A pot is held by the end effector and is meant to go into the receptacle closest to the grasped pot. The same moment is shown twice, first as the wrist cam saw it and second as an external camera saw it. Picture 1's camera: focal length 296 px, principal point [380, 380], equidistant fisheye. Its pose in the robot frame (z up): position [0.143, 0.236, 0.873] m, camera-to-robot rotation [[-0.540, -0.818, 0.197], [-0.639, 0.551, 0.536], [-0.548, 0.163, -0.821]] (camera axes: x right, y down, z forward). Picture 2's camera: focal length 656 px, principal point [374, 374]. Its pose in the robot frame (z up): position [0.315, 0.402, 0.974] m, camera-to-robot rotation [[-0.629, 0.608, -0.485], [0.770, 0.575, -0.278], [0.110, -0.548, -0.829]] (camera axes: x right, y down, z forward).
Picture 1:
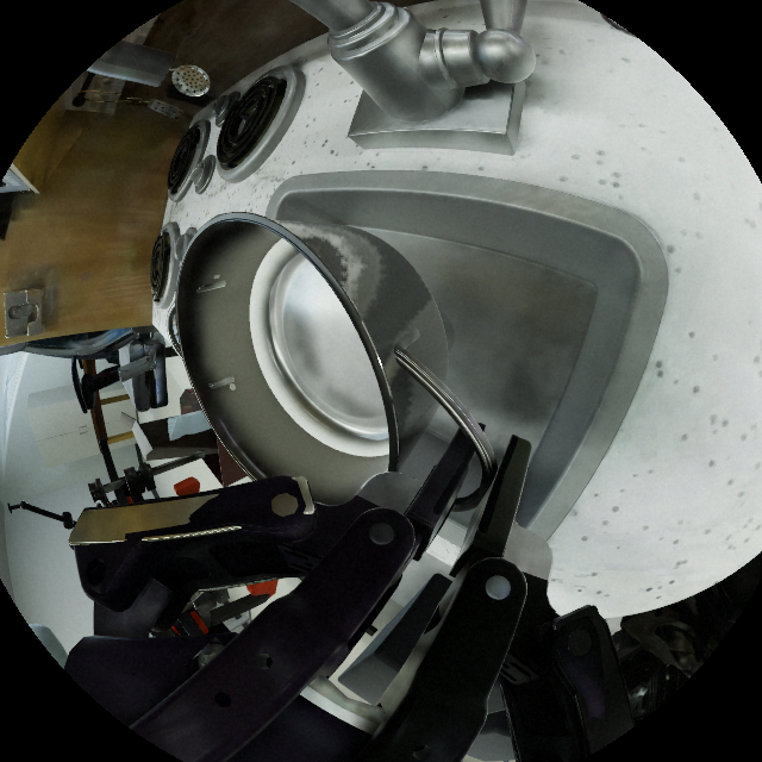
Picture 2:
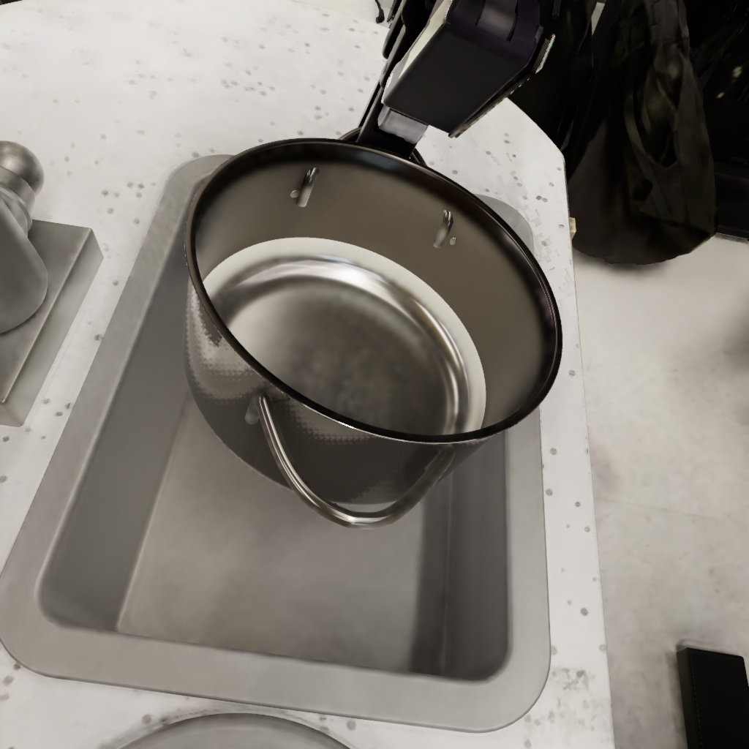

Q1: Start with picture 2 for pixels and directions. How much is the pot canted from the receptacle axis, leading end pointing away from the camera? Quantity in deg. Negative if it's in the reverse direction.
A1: -4

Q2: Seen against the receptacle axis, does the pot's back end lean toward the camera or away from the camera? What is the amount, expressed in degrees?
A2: away, 4°

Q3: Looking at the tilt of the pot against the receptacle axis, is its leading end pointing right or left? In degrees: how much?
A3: left, 14°

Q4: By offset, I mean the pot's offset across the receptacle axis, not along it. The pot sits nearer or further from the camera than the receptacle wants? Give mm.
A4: Nearer, 10 mm.

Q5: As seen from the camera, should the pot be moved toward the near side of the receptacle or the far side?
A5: far

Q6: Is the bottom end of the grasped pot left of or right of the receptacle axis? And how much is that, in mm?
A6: right, 5 mm

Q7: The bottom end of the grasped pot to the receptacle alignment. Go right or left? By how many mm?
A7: left, 5 mm
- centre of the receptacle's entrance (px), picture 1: [376, 336]
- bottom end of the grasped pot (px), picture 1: [343, 342]
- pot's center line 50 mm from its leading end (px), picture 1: [266, 381]
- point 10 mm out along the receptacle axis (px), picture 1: [365, 337]
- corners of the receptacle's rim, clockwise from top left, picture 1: [280, 193], [648, 251], [509, 552], [248, 387]
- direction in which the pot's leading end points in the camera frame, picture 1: [0.52, -0.40, 0.75]
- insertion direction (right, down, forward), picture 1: [0.55, -0.16, 0.82]
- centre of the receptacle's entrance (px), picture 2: [322, 370]
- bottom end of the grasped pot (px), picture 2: [333, 374]
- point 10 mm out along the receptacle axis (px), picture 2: [323, 356]
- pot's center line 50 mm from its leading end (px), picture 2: [377, 290]
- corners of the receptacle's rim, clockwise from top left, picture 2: [202, 166], [505, 215], [509, 688], [24, 622]
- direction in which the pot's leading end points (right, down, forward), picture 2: [-0.34, 0.56, 0.75]
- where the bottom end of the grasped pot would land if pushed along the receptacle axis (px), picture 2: [331, 392]
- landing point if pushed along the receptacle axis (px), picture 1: [359, 340]

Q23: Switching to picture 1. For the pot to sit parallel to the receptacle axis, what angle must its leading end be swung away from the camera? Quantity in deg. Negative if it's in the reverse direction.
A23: 1
